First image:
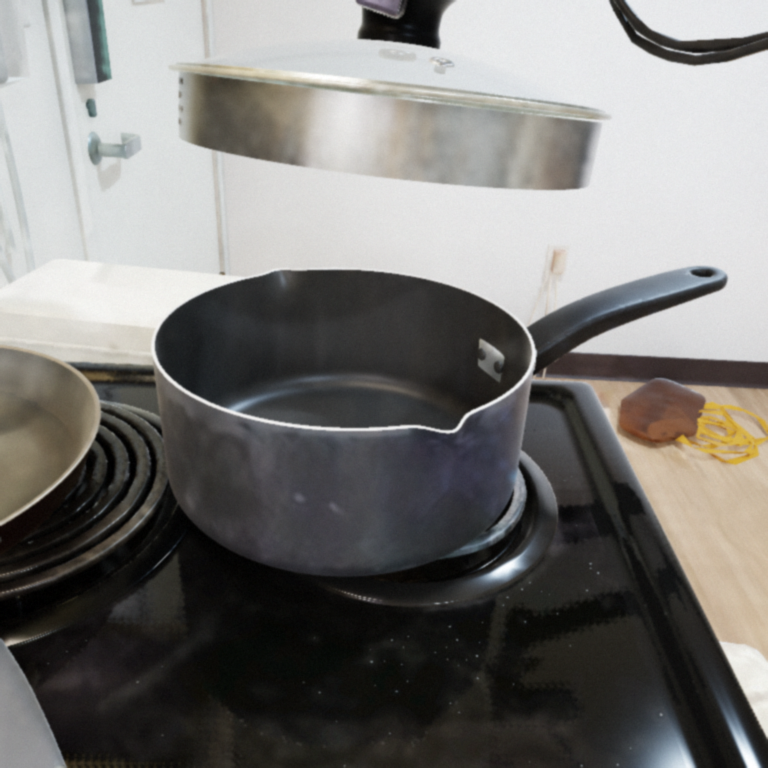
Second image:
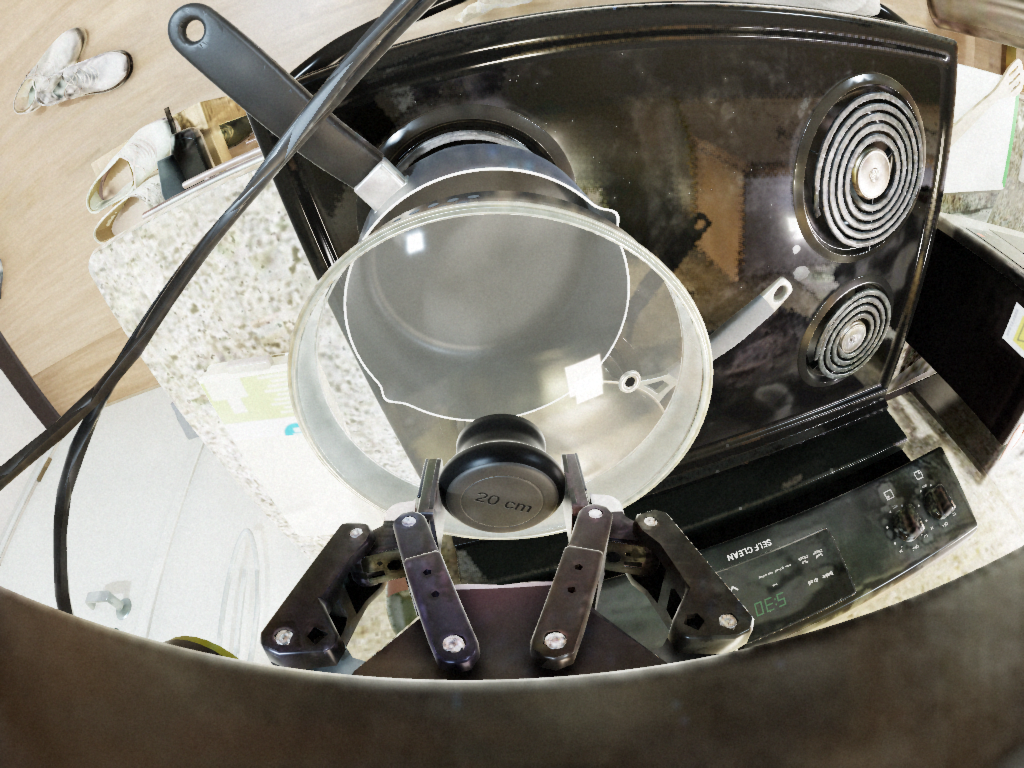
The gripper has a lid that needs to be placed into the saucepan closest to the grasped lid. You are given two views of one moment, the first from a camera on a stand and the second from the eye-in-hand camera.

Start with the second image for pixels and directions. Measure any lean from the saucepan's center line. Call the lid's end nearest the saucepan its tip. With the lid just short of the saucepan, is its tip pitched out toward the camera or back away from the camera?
Back away from the camera

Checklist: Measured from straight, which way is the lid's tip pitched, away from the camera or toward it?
The tip is pitched 4° away from the camera.

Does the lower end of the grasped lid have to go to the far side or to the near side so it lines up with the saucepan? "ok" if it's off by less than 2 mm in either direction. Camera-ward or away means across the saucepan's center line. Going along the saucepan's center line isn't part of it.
Far side

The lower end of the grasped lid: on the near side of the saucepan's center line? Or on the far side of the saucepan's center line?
Near side

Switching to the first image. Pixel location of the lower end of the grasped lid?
(386, 157)

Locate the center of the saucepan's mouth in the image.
(345, 332)

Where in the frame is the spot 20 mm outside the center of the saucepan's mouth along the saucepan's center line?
(345, 298)

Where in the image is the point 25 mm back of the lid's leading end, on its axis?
(392, 103)

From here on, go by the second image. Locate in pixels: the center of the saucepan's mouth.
(491, 313)

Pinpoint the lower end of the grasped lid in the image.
(499, 378)

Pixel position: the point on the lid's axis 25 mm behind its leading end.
(500, 409)

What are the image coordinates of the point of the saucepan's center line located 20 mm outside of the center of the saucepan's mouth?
(494, 328)

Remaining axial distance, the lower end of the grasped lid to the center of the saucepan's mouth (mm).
94.0 mm

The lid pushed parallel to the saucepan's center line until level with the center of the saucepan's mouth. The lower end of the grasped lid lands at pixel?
(480, 292)

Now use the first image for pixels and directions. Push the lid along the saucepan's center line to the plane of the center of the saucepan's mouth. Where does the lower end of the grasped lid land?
(378, 331)
